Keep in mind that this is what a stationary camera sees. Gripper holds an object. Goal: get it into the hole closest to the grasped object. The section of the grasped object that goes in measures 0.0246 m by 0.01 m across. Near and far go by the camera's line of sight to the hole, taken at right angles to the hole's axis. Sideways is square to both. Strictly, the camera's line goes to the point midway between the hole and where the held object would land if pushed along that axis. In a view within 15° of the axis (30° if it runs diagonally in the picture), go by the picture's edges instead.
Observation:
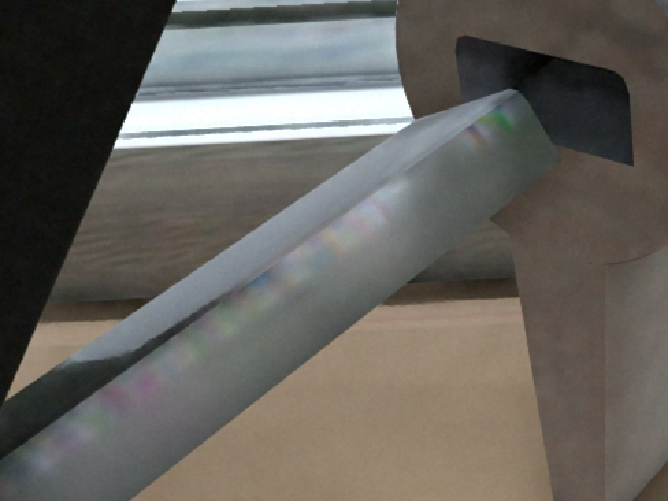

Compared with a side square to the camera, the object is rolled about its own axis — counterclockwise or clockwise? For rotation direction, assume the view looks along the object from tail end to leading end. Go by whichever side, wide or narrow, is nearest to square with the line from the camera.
Clockwise
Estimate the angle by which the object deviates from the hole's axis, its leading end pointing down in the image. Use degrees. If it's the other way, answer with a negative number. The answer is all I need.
-1
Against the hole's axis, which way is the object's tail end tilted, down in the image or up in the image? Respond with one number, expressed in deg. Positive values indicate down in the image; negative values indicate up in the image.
1
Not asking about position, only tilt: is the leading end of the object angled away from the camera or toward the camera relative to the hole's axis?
Toward
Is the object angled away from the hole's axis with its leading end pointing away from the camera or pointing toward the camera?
Toward
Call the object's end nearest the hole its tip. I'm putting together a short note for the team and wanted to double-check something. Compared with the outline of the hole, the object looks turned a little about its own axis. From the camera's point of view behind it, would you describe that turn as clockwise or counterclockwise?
Counterclockwise
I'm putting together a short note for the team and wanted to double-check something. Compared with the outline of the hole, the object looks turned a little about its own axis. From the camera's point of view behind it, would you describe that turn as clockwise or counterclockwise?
Counterclockwise
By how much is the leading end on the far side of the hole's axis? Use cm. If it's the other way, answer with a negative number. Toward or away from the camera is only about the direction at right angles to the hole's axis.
0.0
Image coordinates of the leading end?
(482, 140)
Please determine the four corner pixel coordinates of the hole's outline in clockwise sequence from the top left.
(452, 31), (629, 74), (633, 166), (463, 119)
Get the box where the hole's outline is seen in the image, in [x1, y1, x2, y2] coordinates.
[452, 31, 633, 166]
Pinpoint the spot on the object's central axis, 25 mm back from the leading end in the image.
(333, 248)
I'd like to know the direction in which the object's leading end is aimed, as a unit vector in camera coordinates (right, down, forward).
[0.60, -0.54, 0.59]
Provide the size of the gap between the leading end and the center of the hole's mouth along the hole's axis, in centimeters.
1.2
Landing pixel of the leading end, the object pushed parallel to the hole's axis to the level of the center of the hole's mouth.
(540, 99)
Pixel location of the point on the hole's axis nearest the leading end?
(483, 138)
